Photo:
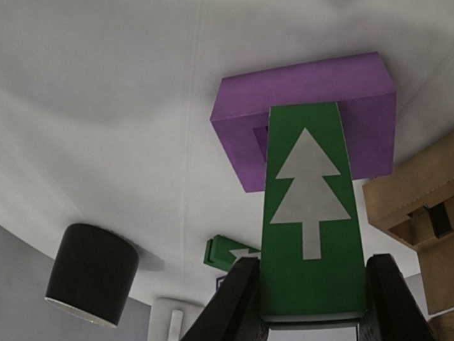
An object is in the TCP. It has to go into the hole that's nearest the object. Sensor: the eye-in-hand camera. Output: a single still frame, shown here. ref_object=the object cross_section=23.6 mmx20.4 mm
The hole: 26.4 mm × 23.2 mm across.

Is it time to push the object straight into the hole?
Not yet. Roll the object 6 deg counterclockwise, as seen from its rear end. Move the object 6.1 mm left and 16.7 mm farther from the camera. Then slide it straight in.

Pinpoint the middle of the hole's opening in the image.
[289, 143]

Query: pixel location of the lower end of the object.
[304, 124]

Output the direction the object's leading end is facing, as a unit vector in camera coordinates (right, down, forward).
[0.05, -0.67, 0.74]

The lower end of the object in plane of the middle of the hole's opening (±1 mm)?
no

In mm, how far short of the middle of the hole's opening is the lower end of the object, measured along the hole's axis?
6.5 mm

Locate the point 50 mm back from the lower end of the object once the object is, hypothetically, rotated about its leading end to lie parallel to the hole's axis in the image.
[309, 249]
